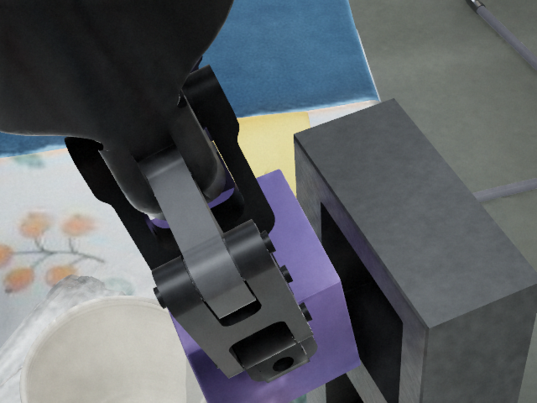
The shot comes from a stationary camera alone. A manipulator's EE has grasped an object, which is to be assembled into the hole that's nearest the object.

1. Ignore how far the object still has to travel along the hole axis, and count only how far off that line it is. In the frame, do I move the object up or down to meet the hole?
down
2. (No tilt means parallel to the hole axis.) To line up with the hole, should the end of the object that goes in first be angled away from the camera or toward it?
away
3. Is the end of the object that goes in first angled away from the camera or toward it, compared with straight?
toward
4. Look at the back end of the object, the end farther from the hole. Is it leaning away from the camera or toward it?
Away
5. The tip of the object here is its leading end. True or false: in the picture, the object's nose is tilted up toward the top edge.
True
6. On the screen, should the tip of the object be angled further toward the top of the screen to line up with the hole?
No
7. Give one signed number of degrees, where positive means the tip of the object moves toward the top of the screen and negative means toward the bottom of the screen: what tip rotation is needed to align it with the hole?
-2
